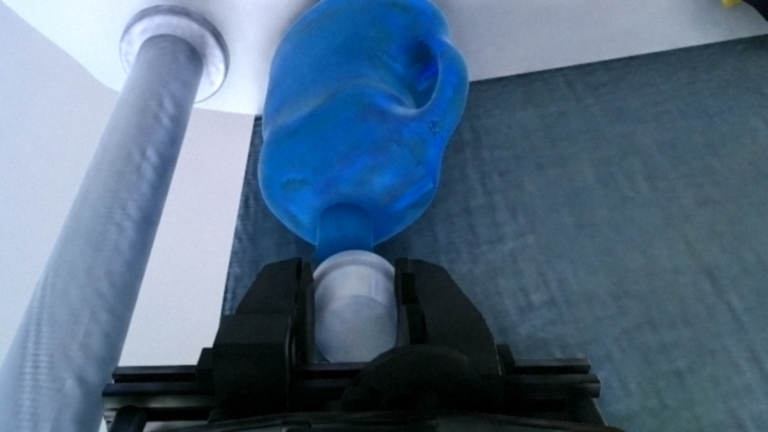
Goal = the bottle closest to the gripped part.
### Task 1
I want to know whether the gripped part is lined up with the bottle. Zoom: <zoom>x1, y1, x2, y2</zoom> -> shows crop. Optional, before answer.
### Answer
<zoom>230, 170, 490, 430</zoom>
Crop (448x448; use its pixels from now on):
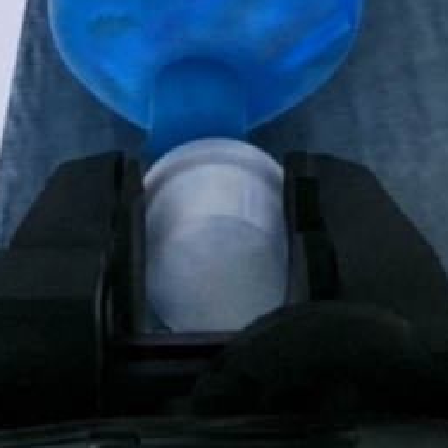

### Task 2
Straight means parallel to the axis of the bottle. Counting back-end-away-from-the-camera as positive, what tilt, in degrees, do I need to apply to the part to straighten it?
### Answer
25 degrees

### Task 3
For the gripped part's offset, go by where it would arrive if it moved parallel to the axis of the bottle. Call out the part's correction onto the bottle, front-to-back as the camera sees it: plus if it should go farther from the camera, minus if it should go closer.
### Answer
-7.3 mm

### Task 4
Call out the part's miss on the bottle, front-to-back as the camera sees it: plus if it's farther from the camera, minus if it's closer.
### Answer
+7.3 mm

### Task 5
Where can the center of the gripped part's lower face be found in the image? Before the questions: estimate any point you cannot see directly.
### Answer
(216, 212)

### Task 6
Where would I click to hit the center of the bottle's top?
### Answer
(196, 144)

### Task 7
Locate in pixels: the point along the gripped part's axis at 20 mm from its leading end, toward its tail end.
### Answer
(216, 270)

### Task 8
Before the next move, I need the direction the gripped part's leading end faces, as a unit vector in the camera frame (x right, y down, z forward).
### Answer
[-0.03, -0.30, 0.95]

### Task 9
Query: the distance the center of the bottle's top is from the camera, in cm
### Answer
19.3 cm

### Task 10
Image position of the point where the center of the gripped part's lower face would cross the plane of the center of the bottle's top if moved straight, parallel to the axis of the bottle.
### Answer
(217, 176)

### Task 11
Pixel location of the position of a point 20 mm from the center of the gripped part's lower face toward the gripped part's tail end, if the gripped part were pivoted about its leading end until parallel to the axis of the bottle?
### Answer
(215, 317)
